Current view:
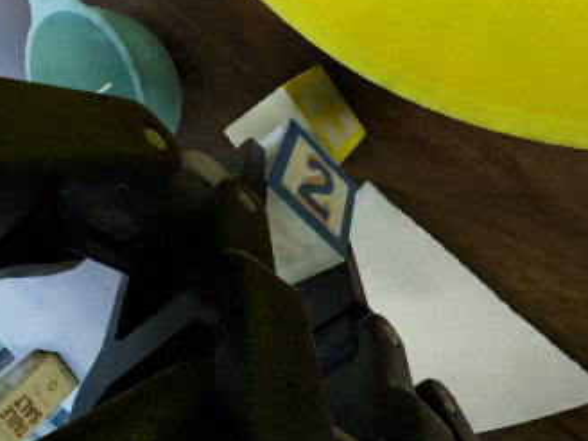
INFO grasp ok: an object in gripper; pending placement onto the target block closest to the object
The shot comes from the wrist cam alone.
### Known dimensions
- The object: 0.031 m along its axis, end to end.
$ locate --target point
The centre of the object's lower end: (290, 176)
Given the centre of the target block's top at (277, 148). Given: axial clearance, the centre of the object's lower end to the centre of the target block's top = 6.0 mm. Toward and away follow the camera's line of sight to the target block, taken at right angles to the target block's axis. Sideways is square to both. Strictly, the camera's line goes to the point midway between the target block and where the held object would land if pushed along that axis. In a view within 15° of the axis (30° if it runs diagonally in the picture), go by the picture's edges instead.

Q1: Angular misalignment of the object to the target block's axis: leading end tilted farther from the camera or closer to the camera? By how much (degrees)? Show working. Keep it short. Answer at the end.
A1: Leading end at (290, 176)
20 mm back along its center line: (274, 220)
If it were straight, that would be at (258, 210)
The difference has a component of 3.1 px closer to the camera
At about 2.61 px/mm, that's 3.1 / 2.61 = 1.2 mm
Its tail end leans asin(1.2 / 20) = 3° that way, so its leading end points farther from the camera
Final answer: farther, 3°

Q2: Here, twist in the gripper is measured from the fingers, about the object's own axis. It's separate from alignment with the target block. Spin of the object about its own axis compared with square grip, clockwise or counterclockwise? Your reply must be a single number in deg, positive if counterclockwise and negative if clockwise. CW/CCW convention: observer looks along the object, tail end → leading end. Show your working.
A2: Across its leading end, its midline runs from (256, 143) to (322, 207)
Square in the fingers, that would run from (256, 142) to (321, 208)
So it's rolled about 1° counterclockwise
Final answer: 1

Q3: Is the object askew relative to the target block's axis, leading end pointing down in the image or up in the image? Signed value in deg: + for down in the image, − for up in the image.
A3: -15

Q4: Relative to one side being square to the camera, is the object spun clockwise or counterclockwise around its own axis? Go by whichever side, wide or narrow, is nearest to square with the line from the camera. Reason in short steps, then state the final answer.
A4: Across its leading end, its midline runs from (256, 143) to (322, 207)
Square to the camera, that would run from (244, 159) to (335, 193)
So it's rolled about 29° clockwise
Final answer: clockwise

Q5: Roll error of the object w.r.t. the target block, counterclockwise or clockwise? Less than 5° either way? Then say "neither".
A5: neither

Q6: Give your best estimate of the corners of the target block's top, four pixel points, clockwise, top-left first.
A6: (221, 131), (281, 84), (339, 167), (275, 202)

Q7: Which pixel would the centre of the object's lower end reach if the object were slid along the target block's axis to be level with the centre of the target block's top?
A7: (299, 168)

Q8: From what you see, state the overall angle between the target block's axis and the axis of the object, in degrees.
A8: 15°
